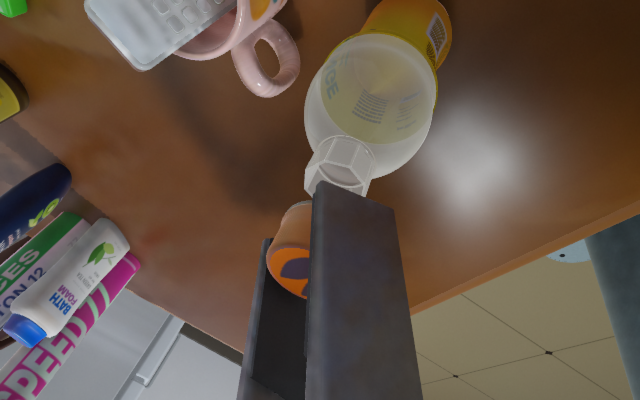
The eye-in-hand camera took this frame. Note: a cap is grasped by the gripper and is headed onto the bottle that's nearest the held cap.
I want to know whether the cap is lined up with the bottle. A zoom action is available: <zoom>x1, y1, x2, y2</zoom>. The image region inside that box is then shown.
<zoom>240, 110, 440, 310</zoom>
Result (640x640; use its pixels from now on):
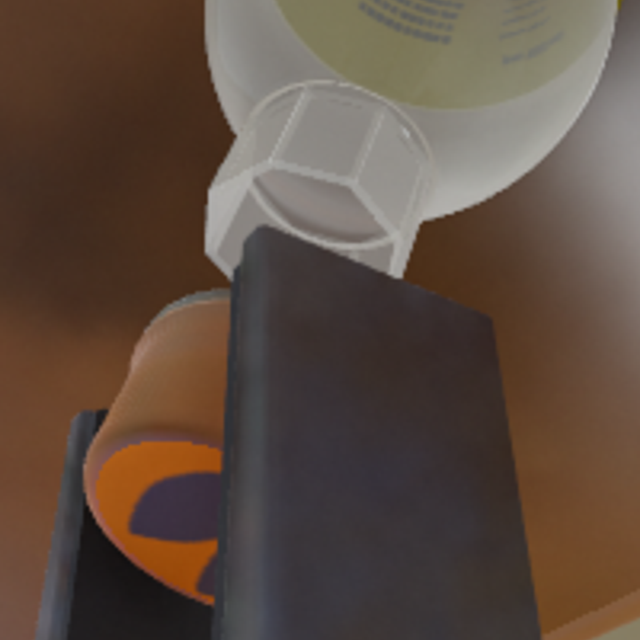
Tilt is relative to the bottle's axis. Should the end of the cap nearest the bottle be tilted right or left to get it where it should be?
left
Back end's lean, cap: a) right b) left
b
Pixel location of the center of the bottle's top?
(302,248)
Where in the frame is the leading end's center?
(274,398)
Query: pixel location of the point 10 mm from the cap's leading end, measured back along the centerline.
(245,461)
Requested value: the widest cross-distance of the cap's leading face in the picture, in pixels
291
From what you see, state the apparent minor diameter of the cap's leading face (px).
187
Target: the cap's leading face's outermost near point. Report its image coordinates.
(313,303)
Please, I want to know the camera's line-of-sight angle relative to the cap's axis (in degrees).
50.1
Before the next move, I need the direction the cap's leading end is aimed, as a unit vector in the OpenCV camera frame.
[0.33, -0.64, 0.70]
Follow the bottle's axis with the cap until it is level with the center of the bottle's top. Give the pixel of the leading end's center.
(327,262)
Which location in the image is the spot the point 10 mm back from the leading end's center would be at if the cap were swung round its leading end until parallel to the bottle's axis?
(249,463)
